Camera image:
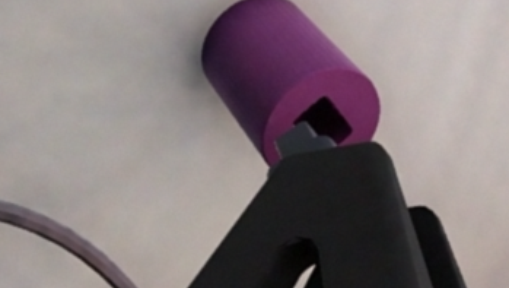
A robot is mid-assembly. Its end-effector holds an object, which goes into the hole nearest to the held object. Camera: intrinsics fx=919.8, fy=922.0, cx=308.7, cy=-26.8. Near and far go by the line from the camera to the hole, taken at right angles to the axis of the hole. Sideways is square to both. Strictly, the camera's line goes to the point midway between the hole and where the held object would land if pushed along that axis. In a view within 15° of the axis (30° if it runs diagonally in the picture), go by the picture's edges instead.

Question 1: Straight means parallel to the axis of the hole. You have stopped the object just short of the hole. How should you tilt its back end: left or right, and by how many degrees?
Right, 9.3°
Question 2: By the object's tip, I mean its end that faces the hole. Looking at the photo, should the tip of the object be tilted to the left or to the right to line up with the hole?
To the left.
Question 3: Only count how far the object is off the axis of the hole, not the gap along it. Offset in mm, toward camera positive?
4.3 mm
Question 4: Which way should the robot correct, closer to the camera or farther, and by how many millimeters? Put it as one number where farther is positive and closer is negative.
+4.3 mm
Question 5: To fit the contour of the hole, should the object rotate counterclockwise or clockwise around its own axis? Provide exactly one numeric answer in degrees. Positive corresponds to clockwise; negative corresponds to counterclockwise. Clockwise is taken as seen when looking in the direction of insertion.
+1.0
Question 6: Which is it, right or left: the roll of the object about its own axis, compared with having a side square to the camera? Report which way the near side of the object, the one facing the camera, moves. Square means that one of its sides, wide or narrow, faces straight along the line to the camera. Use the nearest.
Left
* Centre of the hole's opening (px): (323, 127)
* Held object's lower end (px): (302, 147)
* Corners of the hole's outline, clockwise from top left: (290, 122), (325, 93), (354, 131), (321, 159)
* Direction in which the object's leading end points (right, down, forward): [-0.31, -0.49, 0.81]
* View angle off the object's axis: 44.7 degrees
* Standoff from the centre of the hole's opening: 4.9 mm
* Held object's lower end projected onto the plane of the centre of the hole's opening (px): (288, 129)
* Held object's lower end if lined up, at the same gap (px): (338, 144)
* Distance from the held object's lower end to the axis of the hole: 6.0 mm
